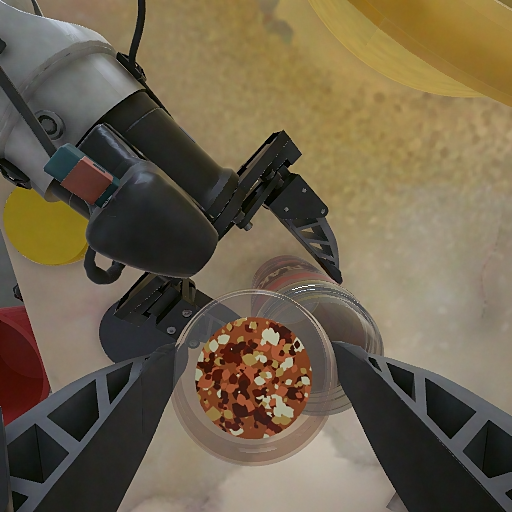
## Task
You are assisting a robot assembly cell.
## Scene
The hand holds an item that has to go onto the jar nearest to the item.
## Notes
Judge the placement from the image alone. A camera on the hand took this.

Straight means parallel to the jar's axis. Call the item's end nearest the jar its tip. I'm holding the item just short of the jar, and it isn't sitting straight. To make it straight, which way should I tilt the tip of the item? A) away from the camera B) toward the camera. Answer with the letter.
B
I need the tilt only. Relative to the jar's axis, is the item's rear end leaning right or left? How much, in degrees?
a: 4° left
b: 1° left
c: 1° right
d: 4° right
d
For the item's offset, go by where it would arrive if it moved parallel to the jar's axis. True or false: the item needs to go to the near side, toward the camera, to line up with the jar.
False
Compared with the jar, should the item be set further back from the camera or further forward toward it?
Further back
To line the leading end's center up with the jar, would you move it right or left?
Right
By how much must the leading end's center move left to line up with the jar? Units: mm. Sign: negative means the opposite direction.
-29.8
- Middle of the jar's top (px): (322, 359)
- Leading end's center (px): (253, 366)
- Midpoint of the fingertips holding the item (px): (253, 366)
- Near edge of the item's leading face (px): (232, 290)
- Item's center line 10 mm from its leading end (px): (253, 374)
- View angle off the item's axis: 16°
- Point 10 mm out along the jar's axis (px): (328, 372)
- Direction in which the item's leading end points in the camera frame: [-0.02, 0.11, 0.99]
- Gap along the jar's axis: 8.1 mm
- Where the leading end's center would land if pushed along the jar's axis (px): (253, 357)
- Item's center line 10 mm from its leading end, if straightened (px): (253, 381)
